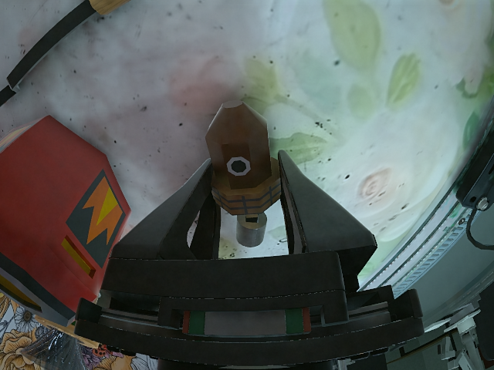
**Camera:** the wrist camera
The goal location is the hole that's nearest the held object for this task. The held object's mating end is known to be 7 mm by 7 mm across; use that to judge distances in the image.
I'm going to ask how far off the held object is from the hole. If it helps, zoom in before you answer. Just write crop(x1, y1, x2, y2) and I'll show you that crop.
crop(210, 160, 310, 260)
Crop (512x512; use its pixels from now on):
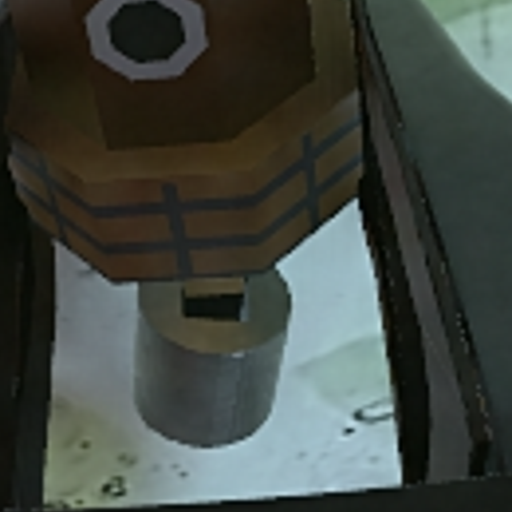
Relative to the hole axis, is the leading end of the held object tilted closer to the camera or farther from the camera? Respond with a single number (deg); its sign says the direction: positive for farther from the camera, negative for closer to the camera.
3
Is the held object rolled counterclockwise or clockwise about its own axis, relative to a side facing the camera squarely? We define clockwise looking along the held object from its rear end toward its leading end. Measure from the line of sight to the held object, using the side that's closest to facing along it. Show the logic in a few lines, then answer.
Across its leading end, its midline runs from (186, 276) to (244, 272)
Square to the camera, that would run from (187, 279) to (244, 268)
So it's rolled about 9° clockwise
So: clockwise
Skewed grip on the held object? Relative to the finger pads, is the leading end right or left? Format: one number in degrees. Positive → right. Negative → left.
-1
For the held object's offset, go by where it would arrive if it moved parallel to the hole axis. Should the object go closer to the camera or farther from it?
Closer
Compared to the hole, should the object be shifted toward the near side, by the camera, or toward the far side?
Toward the near side, 2.0 mm.
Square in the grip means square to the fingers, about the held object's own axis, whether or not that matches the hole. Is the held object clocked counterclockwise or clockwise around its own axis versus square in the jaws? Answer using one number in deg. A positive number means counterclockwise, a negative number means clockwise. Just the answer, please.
-1
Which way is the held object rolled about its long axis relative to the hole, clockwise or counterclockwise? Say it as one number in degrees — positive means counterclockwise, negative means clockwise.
-2
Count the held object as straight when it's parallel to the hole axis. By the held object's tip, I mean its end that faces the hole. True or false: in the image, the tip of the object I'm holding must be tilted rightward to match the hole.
False
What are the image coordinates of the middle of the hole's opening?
(215, 295)
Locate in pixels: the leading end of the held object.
(215, 274)
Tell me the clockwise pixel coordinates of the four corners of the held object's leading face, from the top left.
(188, 254), (245, 250), (244, 294), (185, 298)
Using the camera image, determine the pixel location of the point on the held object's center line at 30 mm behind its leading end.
(180, 76)
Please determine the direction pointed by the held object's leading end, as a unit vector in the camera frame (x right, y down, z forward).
[0.14, 0.75, 0.64]
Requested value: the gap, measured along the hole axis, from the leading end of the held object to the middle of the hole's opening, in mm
1.5 mm
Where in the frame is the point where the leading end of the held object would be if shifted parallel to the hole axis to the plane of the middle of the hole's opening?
(214, 283)
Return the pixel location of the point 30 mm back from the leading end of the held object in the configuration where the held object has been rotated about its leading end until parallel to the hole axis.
(241, 69)
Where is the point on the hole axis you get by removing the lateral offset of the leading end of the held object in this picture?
(216, 286)
